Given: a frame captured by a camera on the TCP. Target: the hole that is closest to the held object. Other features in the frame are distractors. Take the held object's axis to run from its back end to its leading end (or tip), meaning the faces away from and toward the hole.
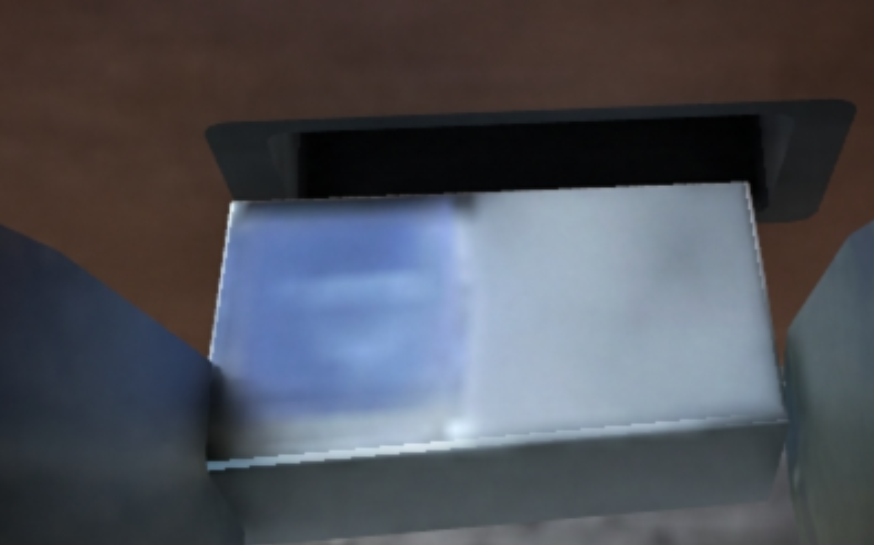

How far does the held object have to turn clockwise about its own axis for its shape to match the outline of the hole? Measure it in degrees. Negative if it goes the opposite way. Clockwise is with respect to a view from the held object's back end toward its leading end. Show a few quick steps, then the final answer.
Across its leading end, its midline runs from [247, 252] to [742, 234]
Matched to the hole, that would run from [246, 251] to [741, 235]
So it's rolled about 1° counterclockwise
Answer: +1

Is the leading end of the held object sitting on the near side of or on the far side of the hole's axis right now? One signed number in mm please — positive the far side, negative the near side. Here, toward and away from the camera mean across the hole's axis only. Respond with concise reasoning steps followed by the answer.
Leading end at [493, 243], hole at [531, 176]
Gap along the axis ≈ 6.1 mm
Pushed straight in, it lands at [491, 147]
Its miss has a component of 30.2 px to the near side
Scale that way ≈ 6.65 px/mm
Offset = 30.2 / 6.65 = 4.5 mm
Answer: -4.5

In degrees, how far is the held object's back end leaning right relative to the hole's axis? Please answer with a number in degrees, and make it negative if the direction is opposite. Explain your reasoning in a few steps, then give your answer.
Leading end at [493, 243]
10 mm back along its center line: [496, 406]
If it were straight, that would be at [498, 413]
The difference has a component of 1.4 px left
At about 18.22 px/mm, that's 1.4 / 18.22 = 0.1 mm
Its back end leans asin(0.1 / 10) = 1° that way, so its leading end points right
Answer: -1

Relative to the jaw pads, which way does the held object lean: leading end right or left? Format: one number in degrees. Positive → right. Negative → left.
+3

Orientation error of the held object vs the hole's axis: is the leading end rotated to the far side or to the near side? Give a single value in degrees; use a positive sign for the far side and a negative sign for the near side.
+7

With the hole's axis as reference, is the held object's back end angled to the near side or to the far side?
Near side

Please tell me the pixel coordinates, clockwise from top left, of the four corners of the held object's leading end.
[225, 193], [752, 172], [732, 287], [266, 305]

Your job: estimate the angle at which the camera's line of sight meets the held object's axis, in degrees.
62

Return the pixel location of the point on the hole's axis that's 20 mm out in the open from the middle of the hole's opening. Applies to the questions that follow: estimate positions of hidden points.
[544, 501]

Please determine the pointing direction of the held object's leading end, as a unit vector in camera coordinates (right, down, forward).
[-0.02, -0.83, 0.55]
